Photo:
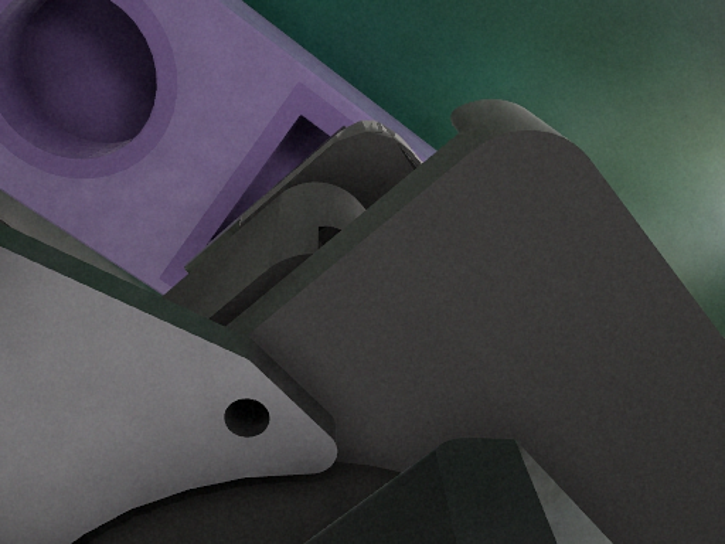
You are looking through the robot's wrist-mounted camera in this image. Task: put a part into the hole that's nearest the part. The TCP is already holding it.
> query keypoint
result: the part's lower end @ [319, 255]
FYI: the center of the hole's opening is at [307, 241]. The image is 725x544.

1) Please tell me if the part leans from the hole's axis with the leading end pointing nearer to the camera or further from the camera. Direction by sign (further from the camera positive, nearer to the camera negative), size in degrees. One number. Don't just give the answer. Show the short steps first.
Leading end at [319, 255]
10 mm back along its center line: [319, 270]
If it were straight, that would be at [318, 269]
The difference has a component of 1.0 px further from the camera
At about 3.99 px/mm, that's 1.0 / 3.99 = 0.3 mm
Its back end leans asin(0.3 / 10) = 2° that way, so its leading end points nearer to the camera
Answer: -2
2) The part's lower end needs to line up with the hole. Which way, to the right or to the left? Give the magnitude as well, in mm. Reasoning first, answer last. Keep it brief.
Leading end at [319, 255], hole at [307, 241]
Gap along the axis ≈ 21.0 mm
Pushed straight in, it lands at [321, 231]
Its miss has a component of 13.5 px to the right
Scale that way ≈ 3.65 px/mm
Offset = 13.5 / 3.65 = 3.7 mm
Answer: left, 3.7 mm
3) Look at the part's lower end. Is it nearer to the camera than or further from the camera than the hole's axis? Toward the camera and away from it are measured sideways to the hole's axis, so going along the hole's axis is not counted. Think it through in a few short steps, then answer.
Leading end at [319, 255], hole at [307, 241]
Gap along the axis ≈ 21.0 mm
Pushed straight in, it lands at [321, 231]
Its miss has a component of 11.6 px nearer to the camera
Scale that way ≈ 3.48 px/mm
Offset = 11.6 / 3.48 = 3.3 mm
Answer: nearer
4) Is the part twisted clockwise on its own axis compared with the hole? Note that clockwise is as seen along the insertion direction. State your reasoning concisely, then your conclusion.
Across its leading end, its midline runs from [243, 319] to [400, 188]
Matched to the hole, that would run from [260, 332] to [383, 173]
So it's rolled about 12° clockwise
Answer: yes
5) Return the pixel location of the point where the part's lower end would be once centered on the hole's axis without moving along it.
[303, 266]
